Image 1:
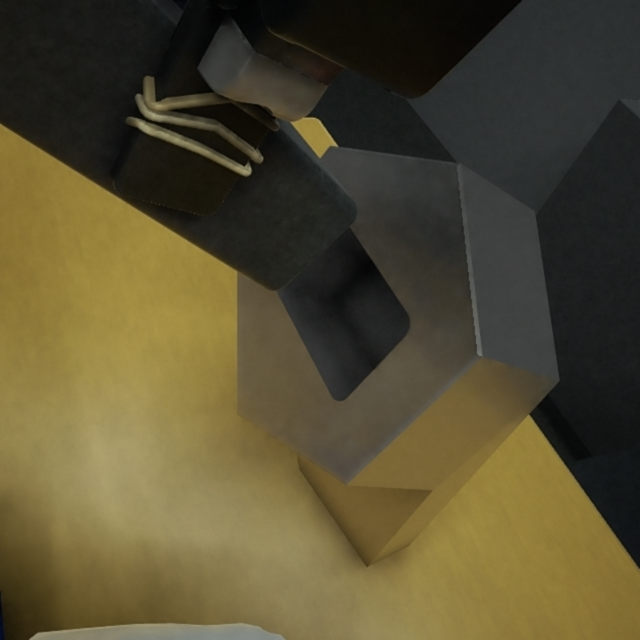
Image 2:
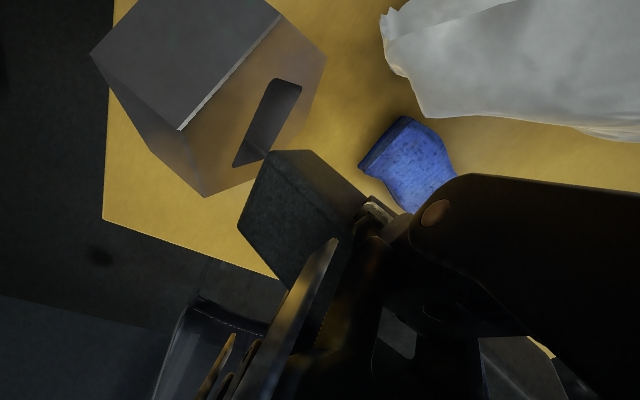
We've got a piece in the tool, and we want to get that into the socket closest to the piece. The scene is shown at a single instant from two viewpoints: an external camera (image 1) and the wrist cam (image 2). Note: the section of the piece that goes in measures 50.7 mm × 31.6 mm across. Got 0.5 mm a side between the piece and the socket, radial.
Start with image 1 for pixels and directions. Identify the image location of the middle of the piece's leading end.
(280, 200)
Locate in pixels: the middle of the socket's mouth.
(335, 301)
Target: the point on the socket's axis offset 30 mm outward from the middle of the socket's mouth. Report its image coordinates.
(257, 275)
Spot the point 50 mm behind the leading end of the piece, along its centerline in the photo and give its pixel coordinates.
(153, 95)
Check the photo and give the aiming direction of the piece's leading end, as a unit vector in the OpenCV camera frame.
[0.49, 0.31, 0.81]
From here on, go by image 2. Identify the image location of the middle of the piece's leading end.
(271, 186)
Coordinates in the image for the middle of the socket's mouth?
(267, 127)
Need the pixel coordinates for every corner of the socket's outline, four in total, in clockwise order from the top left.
(272, 75), (304, 87), (264, 159), (229, 169)
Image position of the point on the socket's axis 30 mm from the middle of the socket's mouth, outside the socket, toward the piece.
(309, 162)
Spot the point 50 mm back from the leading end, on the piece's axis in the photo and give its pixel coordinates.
(339, 256)
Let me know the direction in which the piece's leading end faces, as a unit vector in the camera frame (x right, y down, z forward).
[-0.69, -0.66, 0.29]
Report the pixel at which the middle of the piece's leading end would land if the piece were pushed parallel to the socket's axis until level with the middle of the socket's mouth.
(238, 158)
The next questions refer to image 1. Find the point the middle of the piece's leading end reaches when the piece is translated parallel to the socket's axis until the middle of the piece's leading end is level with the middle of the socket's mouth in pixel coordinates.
(338, 226)
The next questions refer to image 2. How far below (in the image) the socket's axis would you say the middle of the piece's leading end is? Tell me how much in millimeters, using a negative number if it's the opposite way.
22.8
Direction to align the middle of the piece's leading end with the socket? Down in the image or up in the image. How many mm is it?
up, 22.8 mm
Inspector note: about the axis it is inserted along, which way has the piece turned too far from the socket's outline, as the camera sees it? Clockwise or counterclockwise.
counterclockwise
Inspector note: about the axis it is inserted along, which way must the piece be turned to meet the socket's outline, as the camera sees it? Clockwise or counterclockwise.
clockwise
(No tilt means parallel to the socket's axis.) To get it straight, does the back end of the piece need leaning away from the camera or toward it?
Away from the camera
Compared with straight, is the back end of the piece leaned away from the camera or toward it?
Toward the camera
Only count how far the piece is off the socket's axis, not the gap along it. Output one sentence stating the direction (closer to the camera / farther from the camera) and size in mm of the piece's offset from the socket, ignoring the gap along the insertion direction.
The piece is 3.0 mm closer to the camera.
